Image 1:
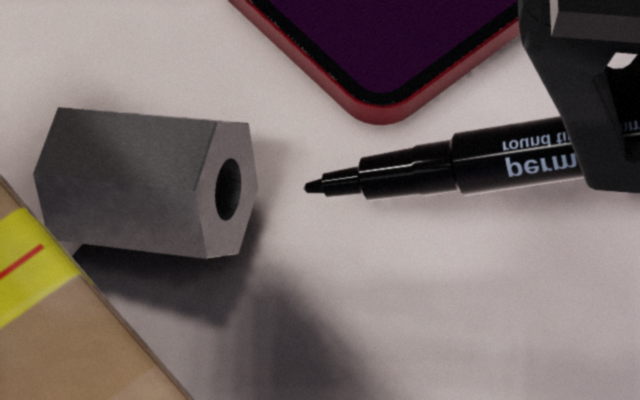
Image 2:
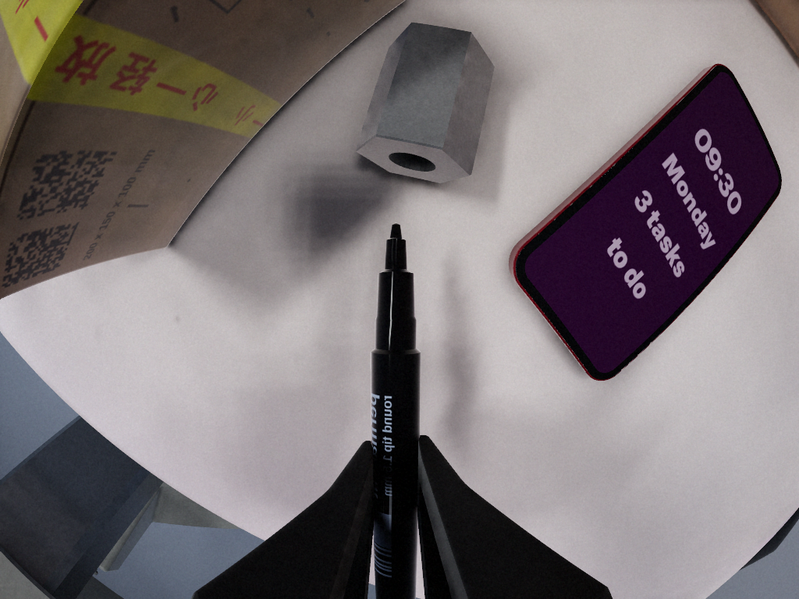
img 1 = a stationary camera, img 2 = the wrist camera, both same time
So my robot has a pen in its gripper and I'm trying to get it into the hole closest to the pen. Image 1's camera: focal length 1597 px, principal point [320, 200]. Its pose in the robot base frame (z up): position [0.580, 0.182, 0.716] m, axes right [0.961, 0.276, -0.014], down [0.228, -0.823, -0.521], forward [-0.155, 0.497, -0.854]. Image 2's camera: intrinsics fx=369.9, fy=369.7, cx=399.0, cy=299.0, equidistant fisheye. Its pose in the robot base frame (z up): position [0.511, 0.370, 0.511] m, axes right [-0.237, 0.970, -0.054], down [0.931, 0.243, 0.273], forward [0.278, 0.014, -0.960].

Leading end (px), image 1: [303, 188]
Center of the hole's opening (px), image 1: [228, 189]
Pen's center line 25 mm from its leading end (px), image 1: [408, 172]
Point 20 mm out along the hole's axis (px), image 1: [307, 197]
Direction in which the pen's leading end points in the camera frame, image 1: [-0.95, 0.15, 0.28]
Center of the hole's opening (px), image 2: [412, 162]
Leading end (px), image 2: [396, 221]
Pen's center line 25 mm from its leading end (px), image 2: [395, 309]
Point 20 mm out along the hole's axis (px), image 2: [396, 224]
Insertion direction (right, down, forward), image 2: [0.24, -0.97, -0.04]
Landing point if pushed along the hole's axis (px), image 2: [412, 158]
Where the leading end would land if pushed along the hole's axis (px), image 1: [224, 180]

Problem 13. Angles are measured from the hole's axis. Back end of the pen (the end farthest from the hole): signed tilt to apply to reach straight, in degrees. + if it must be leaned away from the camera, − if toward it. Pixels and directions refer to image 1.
-4°

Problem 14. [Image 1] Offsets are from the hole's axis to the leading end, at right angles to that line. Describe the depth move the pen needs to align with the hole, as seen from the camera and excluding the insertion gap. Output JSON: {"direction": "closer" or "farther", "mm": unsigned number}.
{"direction": "farther", "mm": 3.0}

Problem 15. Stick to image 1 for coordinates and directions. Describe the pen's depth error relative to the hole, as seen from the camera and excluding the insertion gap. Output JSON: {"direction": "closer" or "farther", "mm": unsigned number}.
{"direction": "closer", "mm": 3.0}

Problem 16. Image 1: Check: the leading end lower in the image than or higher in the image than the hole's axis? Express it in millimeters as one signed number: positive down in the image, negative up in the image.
-1.9

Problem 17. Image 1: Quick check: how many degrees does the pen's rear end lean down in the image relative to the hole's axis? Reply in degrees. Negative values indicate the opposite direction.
-14

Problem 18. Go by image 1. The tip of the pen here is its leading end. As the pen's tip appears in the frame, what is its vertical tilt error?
Tip tilted down

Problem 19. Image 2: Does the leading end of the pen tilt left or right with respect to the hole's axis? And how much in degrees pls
14° left

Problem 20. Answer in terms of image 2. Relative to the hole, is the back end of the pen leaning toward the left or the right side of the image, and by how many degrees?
Toward the right side, 14 degrees
